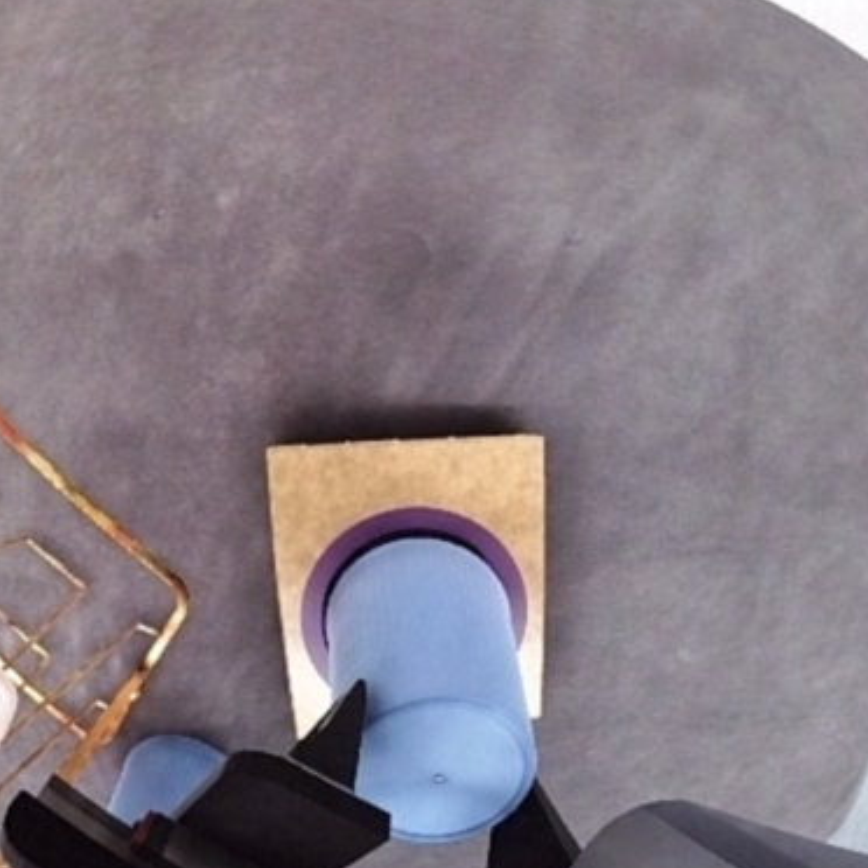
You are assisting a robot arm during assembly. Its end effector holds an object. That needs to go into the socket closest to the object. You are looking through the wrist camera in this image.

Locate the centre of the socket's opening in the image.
(416,621)
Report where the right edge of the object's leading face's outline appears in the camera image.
(507,600)
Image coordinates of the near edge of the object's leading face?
(392,541)
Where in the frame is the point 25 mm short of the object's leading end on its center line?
(421,650)
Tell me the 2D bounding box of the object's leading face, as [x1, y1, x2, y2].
[326, 537, 509, 702]
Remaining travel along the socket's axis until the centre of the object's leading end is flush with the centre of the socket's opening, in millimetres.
Can't tell exactly from this far: about 0 to 8 mm. A closer look would help.
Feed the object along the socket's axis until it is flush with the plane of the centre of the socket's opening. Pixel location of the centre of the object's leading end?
(417,622)
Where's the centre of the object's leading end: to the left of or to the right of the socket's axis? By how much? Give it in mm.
0.4 mm right
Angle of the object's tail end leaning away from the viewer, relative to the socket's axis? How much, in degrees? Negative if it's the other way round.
3
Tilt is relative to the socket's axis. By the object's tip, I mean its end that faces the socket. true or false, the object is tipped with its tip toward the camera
true
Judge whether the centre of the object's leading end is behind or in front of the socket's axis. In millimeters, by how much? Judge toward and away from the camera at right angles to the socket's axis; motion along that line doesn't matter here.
1.0 mm behind
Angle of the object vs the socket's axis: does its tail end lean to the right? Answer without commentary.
No
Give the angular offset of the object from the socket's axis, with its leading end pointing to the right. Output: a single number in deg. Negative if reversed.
4
